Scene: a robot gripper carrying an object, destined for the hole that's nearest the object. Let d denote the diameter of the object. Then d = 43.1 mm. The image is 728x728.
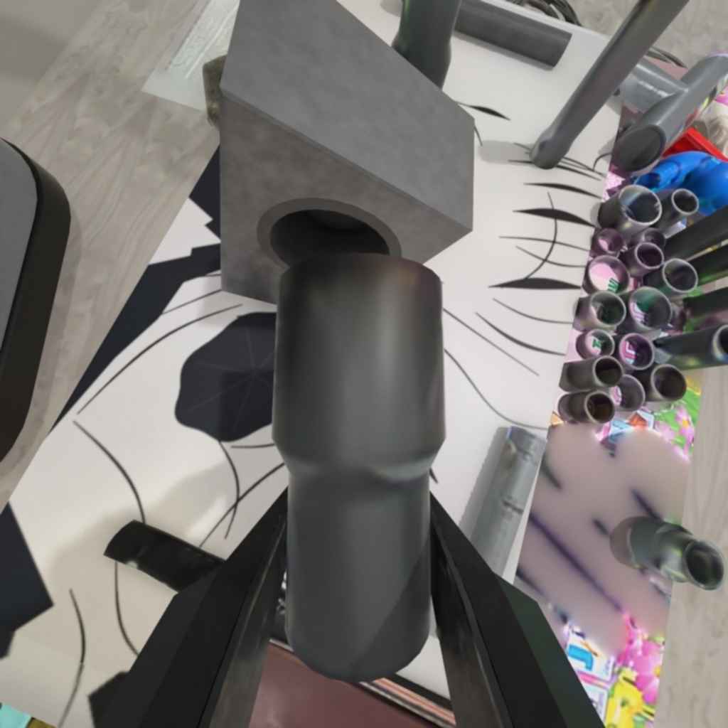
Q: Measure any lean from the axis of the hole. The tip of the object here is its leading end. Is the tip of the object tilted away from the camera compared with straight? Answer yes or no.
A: no
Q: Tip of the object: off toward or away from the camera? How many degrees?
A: Toward, 3°
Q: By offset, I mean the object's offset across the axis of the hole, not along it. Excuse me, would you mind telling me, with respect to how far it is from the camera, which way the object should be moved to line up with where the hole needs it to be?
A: Farther from the camera
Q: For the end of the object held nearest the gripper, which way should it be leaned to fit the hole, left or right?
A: left
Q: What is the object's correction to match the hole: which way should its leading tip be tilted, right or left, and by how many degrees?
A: Right, 5 degrees
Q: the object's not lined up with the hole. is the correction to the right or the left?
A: to the left
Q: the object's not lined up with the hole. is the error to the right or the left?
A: to the right
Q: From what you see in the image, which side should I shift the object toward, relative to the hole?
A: The left
